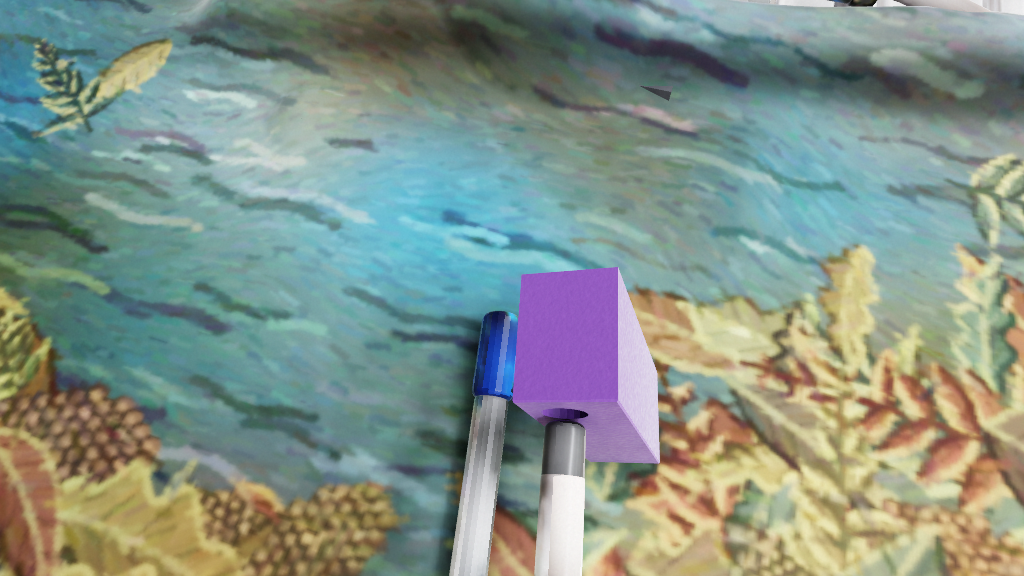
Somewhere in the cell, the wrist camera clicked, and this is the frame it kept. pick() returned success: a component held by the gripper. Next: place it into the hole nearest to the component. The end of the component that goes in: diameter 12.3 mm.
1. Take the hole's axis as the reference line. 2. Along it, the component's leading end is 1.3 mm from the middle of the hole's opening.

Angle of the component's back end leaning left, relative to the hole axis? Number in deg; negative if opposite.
0.8
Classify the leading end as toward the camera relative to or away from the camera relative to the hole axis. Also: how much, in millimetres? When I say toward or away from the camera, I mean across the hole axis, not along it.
Away, 6 mm
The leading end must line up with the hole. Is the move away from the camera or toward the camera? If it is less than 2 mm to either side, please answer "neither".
Toward
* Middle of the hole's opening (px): x=564, y=413
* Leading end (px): x=565, y=422
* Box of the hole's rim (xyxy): [541, 408, 588, 418]
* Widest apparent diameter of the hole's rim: 47 px
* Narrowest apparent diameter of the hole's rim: 10 px
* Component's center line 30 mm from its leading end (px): x=559, y=535
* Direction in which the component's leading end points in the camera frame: [0.08, -0.92, 0.39]
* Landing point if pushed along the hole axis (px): x=565, y=418
